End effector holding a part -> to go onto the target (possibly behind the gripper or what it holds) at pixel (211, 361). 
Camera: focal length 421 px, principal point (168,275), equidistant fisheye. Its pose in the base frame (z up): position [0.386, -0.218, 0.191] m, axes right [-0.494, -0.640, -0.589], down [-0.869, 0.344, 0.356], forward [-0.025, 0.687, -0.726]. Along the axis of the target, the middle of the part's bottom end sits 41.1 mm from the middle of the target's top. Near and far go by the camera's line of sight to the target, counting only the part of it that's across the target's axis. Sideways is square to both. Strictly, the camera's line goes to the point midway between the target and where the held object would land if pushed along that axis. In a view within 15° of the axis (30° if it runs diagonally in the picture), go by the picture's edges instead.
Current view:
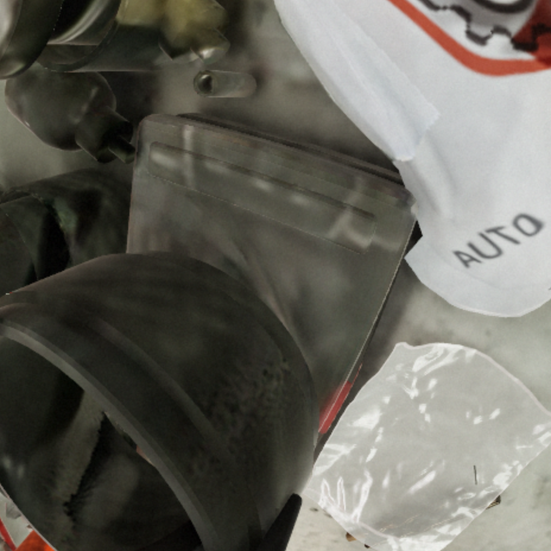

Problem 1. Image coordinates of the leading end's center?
(177,392)
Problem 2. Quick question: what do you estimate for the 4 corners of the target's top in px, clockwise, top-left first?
(137,122), (408,209), (258,518), (114,426)
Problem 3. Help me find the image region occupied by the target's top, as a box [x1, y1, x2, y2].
[114, 122, 408, 518]
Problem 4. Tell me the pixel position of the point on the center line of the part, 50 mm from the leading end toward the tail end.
(89,467)
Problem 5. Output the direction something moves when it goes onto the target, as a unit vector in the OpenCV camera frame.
[0.59, -0.36, 0.73]
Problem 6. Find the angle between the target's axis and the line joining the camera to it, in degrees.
46.0 deg
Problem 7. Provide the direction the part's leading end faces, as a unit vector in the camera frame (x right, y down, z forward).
[0.58, -0.31, 0.76]
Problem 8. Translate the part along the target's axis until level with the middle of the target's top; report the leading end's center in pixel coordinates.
(228,344)
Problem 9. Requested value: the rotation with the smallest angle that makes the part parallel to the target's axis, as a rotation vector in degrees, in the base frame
[-3, -2, 0]
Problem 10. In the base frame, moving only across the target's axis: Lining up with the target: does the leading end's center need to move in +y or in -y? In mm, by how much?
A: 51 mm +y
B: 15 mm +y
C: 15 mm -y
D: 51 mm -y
B
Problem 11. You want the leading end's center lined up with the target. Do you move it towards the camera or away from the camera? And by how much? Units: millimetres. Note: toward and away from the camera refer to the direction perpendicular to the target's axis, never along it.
away, 16 mm
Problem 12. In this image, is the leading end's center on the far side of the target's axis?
no
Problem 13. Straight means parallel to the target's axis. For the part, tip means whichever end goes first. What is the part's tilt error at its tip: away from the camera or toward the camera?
The tip is off by 3.2° away from the camera.
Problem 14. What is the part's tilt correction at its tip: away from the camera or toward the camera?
The tip needs 3.2° toward the camera.
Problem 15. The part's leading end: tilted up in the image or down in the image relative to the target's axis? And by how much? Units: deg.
down, 1.1 deg
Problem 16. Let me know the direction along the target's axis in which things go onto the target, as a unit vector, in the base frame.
[0.00, 0.00, -1.00]
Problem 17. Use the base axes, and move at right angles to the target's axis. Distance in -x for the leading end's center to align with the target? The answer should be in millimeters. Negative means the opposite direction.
6
